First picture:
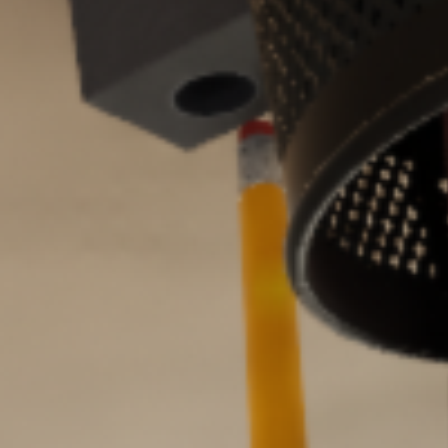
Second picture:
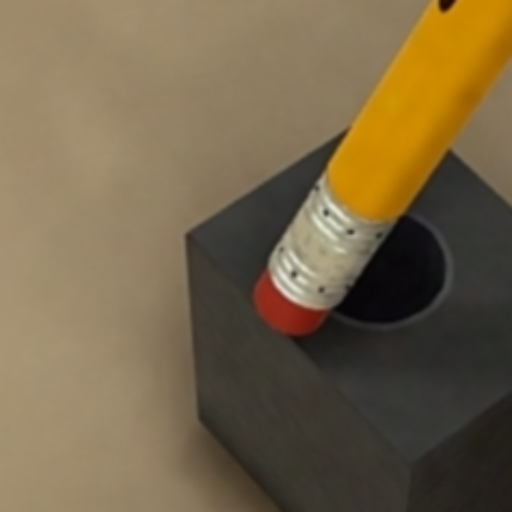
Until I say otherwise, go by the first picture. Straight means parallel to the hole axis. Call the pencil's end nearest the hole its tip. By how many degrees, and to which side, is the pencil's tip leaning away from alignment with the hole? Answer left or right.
4 degrees, right
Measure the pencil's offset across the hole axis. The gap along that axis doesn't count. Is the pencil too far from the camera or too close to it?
Too far from the camera, by 9.2 mm.
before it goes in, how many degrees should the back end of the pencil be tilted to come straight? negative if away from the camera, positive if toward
-24°
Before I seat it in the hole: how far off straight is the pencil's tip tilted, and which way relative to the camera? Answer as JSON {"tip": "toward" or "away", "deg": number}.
{"tip": "away", "deg": 24}
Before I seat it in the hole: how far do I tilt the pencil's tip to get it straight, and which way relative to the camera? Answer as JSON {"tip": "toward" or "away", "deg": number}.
{"tip": "toward", "deg": 24}
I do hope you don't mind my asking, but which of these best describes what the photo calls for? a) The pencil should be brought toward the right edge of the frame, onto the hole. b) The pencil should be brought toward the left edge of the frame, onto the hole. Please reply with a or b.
b
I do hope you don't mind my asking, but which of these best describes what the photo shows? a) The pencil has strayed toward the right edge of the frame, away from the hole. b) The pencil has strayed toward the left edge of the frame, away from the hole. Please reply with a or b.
a
